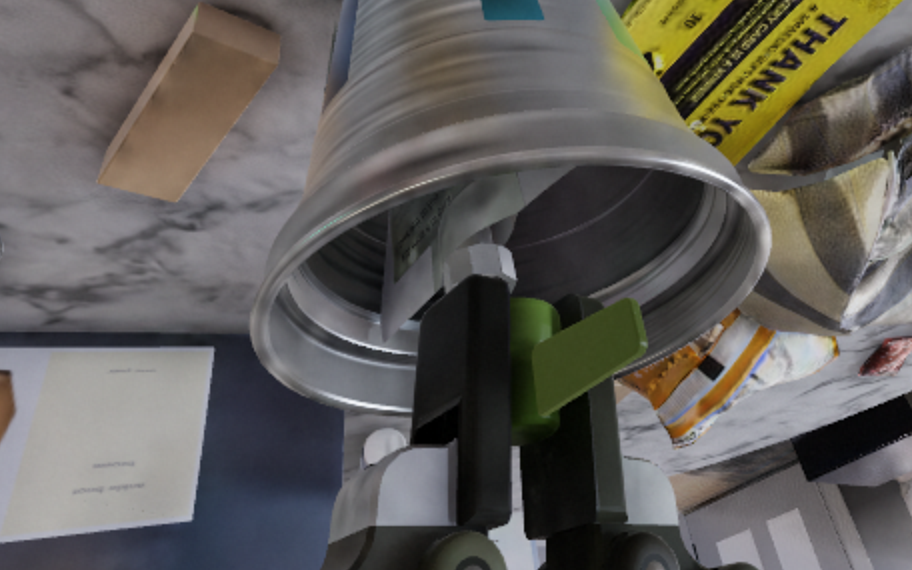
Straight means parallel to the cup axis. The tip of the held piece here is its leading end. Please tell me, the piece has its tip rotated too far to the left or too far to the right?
Too far to the right.
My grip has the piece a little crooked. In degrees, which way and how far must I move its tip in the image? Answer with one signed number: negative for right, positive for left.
3°
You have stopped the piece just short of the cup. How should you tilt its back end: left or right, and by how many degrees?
Right, 3°
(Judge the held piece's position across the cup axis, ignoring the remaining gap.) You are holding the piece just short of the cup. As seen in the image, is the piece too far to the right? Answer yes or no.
No
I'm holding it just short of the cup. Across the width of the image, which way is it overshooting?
To the left.
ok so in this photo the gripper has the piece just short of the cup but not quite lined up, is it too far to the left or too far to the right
too far to the left
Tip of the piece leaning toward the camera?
Yes
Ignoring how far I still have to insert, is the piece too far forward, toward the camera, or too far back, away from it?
It's too far forward.
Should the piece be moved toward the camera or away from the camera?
away from the camera
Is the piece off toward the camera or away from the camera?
toward the camera
